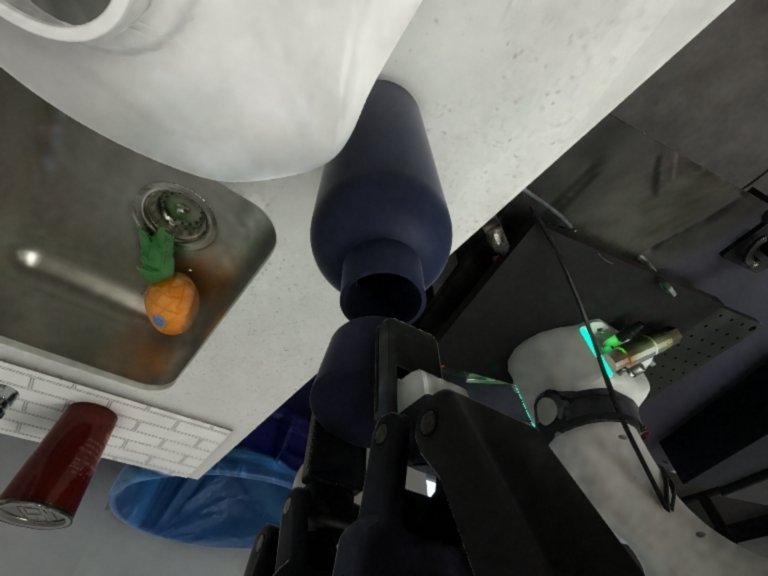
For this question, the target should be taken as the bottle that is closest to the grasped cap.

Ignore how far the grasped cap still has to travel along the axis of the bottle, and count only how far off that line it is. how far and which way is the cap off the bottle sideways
1 mm left
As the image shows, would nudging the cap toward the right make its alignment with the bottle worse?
No
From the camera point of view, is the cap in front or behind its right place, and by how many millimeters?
Behind, 10 mm
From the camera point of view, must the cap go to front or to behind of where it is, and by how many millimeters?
To front, 10 mm
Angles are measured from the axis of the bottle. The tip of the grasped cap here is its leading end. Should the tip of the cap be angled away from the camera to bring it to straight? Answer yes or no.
no
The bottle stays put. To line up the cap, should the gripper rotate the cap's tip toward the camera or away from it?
Rotate the tip 7° toward the camera.
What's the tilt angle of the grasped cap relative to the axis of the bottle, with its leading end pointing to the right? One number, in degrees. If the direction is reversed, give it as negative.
+10
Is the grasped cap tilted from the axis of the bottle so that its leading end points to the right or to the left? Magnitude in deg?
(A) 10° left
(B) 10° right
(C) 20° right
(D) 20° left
B
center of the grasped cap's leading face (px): (381, 356)
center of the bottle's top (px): (383, 302)
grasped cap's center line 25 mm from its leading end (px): (369, 407)
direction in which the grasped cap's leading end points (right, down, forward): [0.15, -0.56, 0.82]
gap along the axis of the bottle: 2.0 cm
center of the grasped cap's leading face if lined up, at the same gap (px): (384, 339)
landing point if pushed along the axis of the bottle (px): (380, 320)
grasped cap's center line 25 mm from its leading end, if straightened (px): (382, 413)
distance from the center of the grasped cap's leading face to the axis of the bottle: 1.0 cm
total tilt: 12°
